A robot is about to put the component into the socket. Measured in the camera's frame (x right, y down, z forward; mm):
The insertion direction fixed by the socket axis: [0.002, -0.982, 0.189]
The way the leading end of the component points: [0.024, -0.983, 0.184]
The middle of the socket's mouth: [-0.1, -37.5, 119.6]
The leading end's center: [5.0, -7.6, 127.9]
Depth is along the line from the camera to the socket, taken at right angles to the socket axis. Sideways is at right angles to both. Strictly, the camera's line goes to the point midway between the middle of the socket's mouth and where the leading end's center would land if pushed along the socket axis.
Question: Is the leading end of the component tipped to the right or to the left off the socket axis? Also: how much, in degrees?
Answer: right, 1 degree
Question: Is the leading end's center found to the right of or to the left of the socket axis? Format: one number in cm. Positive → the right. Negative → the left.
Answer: +0.49
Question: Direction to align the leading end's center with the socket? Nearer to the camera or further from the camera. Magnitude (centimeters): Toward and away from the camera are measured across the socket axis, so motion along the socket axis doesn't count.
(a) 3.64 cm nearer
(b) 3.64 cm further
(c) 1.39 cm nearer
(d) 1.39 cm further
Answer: c
